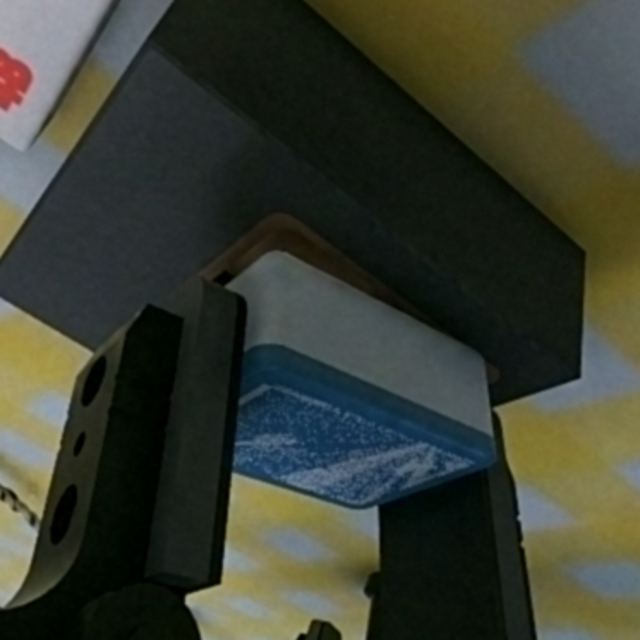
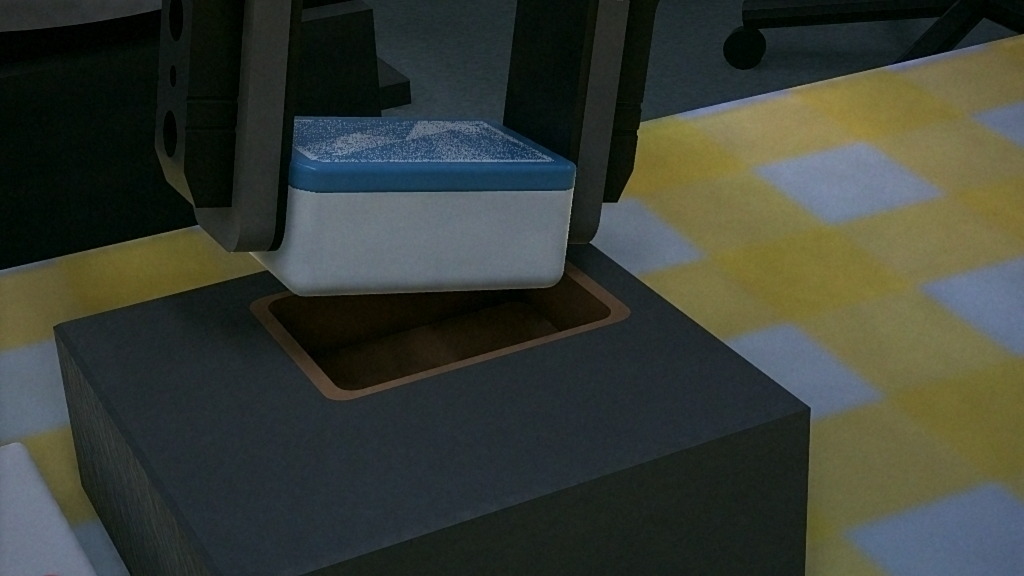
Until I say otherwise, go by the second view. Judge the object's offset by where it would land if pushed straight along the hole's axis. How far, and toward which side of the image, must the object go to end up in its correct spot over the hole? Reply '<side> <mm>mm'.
right 6.1mm
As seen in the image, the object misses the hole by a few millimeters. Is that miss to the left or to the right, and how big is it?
To the left, 6.1 mm
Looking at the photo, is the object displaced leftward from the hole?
Yes
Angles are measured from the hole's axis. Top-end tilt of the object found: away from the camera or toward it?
The top end is tilted 9.8° away from the camera.
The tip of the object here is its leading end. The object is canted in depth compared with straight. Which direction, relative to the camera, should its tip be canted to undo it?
Away from the camera
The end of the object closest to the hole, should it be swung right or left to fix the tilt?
It should be swung right.
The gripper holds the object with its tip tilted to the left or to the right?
The tip is tilted to the left.
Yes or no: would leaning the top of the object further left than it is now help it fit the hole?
yes
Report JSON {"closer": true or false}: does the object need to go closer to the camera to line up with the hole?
{"closer": true}
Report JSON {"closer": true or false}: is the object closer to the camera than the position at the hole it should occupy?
{"closer": false}
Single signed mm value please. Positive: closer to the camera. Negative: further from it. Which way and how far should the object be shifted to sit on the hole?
3.5
